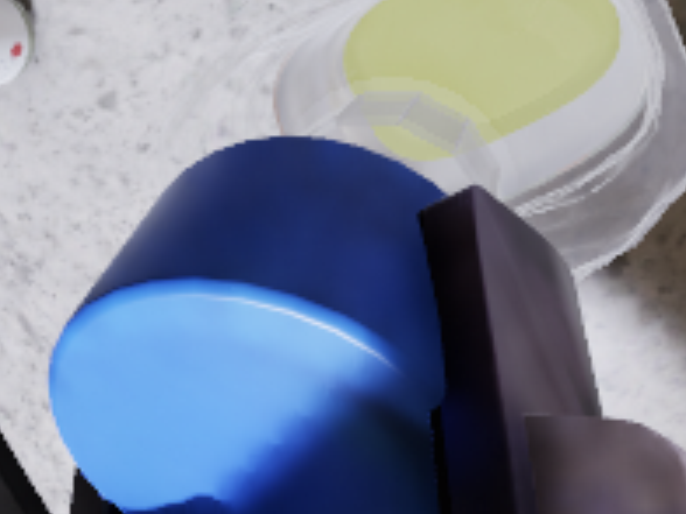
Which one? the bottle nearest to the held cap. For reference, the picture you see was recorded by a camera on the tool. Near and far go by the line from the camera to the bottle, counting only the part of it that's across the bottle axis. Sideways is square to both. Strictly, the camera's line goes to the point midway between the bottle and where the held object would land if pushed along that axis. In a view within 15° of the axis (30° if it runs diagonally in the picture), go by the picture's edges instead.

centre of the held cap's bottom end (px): (320, 293)
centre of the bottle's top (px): (373, 236)
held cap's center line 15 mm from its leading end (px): (285, 383)
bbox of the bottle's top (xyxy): [252, 116, 496, 348]
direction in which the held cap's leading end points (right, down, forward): [0.22, -0.38, 0.90]
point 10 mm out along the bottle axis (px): (360, 258)
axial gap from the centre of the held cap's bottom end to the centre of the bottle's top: 0.0317 m
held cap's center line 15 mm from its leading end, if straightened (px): (286, 347)
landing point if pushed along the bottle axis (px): (369, 214)
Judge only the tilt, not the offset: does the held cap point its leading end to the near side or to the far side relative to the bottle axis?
near side
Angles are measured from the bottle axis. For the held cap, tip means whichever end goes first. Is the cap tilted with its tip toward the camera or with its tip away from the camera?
It's tilted 16° with its tip toward the camera.
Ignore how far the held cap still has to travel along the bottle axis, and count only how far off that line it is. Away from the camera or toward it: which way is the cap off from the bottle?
toward
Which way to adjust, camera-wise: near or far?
Far.
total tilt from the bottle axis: 17 degrees
